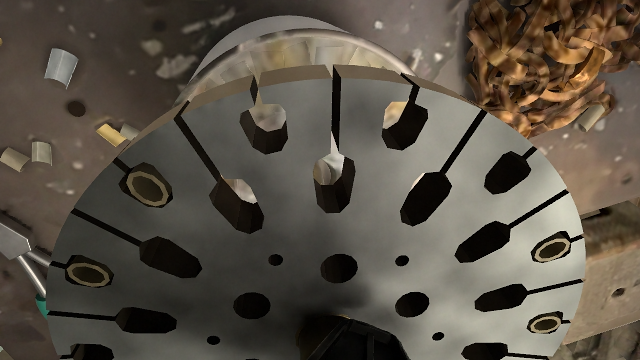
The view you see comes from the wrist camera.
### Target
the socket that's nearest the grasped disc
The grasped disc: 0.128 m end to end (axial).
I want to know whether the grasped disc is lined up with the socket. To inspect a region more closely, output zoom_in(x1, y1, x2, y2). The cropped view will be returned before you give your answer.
zoom_in(240, 100, 400, 260)
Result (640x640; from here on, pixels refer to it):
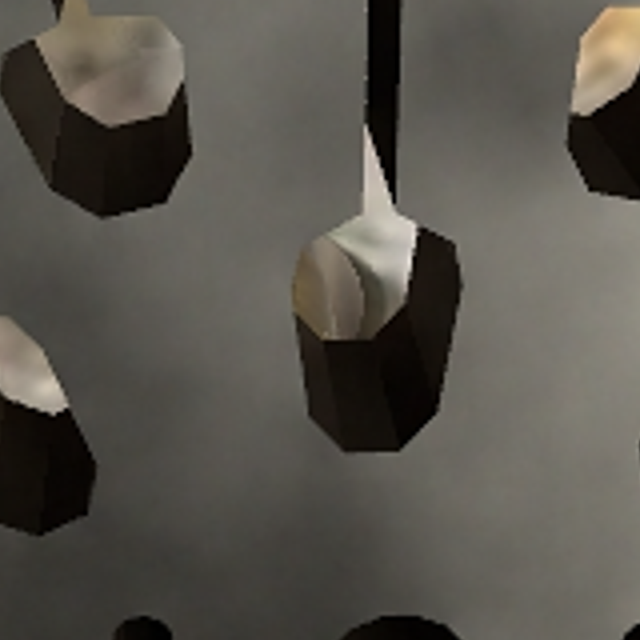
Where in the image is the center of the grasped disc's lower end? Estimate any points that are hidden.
[268, 293]
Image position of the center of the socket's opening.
[275, 323]
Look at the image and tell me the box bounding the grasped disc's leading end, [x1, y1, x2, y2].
[209, 239, 326, 345]
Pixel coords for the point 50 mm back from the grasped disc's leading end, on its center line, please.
[305, 559]
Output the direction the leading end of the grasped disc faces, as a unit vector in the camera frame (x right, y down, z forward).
[-0.09, -0.46, 0.88]
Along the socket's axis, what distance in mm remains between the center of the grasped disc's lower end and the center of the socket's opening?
3.3 mm
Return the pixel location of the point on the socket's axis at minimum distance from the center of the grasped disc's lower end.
[279, 336]
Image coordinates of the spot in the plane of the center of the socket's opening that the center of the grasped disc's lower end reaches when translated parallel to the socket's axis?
[264, 280]
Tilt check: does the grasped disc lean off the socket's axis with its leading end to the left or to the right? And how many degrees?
right, 4°
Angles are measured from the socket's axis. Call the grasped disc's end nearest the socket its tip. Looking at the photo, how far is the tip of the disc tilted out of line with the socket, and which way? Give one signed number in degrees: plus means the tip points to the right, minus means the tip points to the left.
4°
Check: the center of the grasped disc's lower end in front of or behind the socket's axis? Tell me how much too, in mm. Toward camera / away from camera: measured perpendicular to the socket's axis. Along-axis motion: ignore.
in front, 5.6 mm
